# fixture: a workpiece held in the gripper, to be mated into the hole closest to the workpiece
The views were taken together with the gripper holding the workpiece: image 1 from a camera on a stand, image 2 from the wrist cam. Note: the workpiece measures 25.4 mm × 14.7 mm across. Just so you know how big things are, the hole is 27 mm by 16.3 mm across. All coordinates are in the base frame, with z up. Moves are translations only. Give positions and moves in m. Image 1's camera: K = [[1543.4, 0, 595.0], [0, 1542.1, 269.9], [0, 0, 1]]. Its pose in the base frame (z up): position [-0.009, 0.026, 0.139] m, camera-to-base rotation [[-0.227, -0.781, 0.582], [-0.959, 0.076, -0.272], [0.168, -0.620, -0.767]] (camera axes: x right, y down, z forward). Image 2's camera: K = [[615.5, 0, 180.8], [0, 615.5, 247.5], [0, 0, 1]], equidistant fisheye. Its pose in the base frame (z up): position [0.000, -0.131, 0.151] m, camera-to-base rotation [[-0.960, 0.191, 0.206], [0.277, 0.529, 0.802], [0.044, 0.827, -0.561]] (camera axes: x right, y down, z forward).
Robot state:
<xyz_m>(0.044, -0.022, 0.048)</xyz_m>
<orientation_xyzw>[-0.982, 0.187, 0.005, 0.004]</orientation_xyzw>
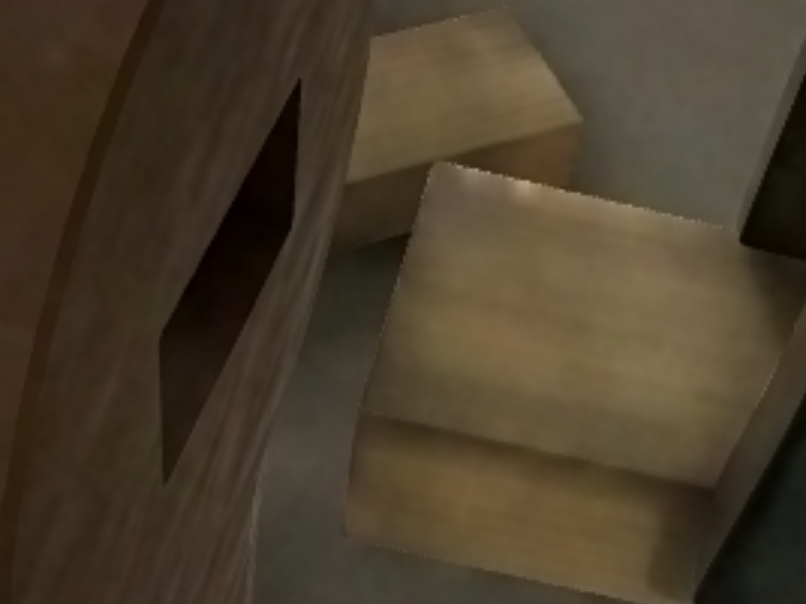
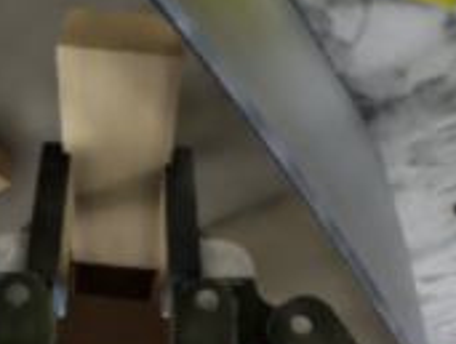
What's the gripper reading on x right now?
0.044
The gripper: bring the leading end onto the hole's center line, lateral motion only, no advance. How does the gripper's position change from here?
(0.000, 0.000, 0.003)
